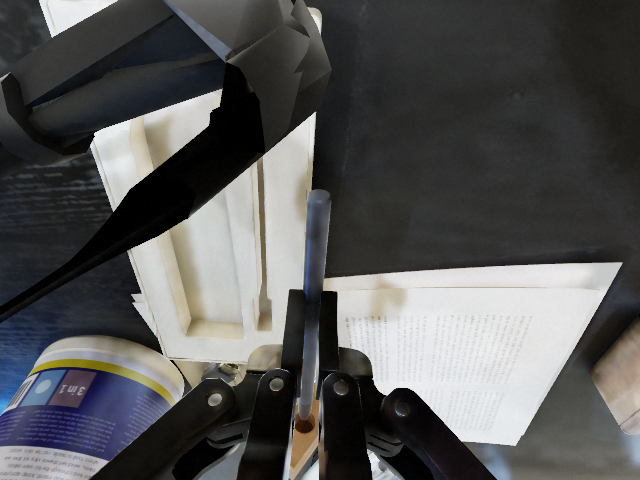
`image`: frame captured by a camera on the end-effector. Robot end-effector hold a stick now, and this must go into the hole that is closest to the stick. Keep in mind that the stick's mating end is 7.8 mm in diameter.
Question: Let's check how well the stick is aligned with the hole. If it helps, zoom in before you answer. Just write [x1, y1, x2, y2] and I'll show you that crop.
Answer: [260, 380, 360, 480]
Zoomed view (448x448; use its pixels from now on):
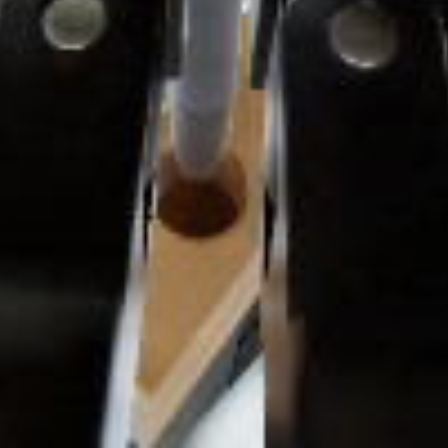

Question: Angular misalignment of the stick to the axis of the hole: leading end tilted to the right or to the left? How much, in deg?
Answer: 0 deg
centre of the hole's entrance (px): (199, 188)
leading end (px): (198, 165)
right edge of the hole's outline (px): (248, 192)
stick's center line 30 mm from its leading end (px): (206, 49)
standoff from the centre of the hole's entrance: 3.2 mm
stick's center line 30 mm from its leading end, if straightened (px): (207, 54)
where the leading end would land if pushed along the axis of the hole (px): (197, 176)
